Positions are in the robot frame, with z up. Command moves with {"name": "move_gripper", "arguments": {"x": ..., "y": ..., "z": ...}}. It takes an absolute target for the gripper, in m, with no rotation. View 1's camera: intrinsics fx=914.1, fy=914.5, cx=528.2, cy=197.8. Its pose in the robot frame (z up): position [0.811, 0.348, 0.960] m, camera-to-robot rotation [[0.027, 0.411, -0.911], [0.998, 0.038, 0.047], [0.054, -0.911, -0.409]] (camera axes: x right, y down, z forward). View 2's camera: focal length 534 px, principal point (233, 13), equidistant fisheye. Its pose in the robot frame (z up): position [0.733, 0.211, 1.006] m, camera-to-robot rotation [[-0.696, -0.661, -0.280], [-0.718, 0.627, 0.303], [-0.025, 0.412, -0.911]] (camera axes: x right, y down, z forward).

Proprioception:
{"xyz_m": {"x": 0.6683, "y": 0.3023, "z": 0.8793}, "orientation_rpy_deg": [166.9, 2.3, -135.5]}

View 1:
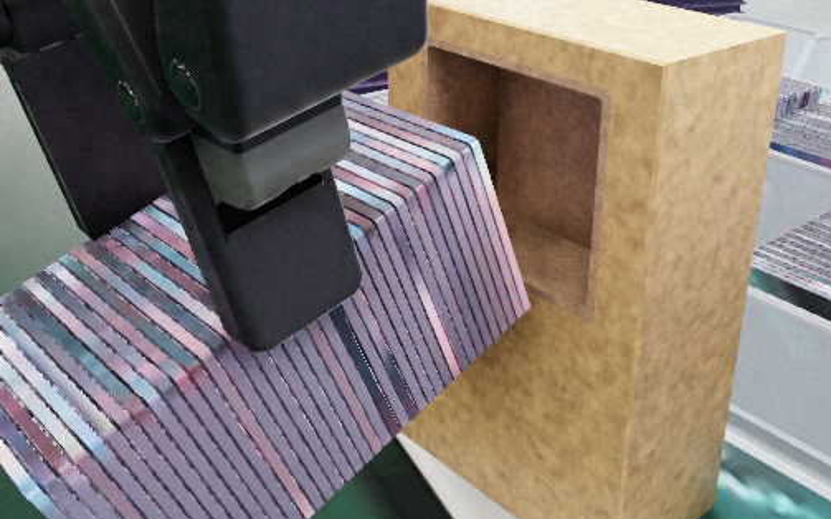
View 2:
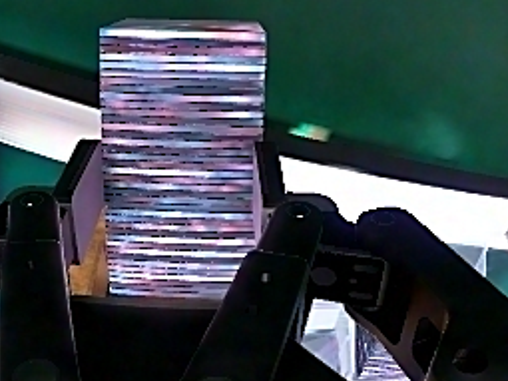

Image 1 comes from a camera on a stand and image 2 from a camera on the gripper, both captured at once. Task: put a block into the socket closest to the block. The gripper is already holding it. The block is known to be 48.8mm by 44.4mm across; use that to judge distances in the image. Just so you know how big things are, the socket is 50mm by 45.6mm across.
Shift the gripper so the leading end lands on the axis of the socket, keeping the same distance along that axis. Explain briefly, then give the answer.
Now at {"x": 0.6683, "y": 0.3023, "z": 0.8793}
Move by {"x": 0.0078, "y": 0.0075, "z": 0.0050}
x: 0.6683 + 0.0078 = 0.6761
y: 0.3023 + 0.0075 = 0.3098
z: 0.8793 + 0.0050 = 0.8843
Answer: {"name": "move_gripper", "arguments": {"x": 0.6761, "y": 0.3098, "z": 0.8843}}
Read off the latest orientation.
[166.9, 2.3, -135.5]
